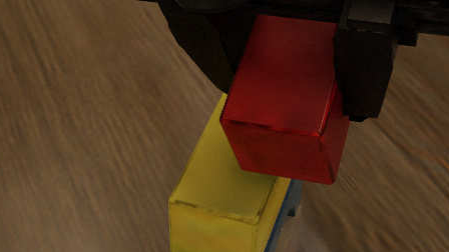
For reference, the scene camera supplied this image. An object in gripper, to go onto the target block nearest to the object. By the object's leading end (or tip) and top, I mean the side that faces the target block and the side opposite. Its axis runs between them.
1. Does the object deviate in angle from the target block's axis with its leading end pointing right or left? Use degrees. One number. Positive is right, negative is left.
11.4
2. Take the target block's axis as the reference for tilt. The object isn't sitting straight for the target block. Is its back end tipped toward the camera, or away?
Toward
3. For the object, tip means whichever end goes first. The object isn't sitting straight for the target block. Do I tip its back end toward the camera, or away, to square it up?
Away
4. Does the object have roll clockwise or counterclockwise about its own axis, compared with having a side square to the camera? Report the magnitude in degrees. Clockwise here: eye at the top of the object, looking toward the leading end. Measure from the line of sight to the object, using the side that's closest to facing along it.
26.2 degrees clockwise
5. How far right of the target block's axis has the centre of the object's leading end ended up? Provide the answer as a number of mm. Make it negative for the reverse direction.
21
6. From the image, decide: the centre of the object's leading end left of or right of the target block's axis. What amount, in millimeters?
21 mm right
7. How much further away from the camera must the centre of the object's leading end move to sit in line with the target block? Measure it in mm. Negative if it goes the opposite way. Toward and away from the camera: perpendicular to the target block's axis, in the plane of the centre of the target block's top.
-9
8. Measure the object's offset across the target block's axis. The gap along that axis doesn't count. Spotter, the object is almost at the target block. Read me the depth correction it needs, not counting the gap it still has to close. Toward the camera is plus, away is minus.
+9 mm
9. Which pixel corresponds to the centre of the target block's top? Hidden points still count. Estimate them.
[243, 141]
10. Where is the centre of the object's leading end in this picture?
[310, 95]
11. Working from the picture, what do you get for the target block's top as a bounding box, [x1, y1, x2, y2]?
[165, 73, 310, 225]
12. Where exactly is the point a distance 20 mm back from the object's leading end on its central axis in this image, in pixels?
[301, 61]
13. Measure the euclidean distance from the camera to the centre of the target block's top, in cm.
26.0 cm
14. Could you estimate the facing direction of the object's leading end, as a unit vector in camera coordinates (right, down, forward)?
[0.16, 0.62, 0.77]
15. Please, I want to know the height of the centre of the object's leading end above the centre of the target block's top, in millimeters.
14
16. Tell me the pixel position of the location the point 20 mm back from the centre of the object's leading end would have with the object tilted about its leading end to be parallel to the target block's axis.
[314, 49]
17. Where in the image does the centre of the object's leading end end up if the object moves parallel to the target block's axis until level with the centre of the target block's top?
[307, 125]
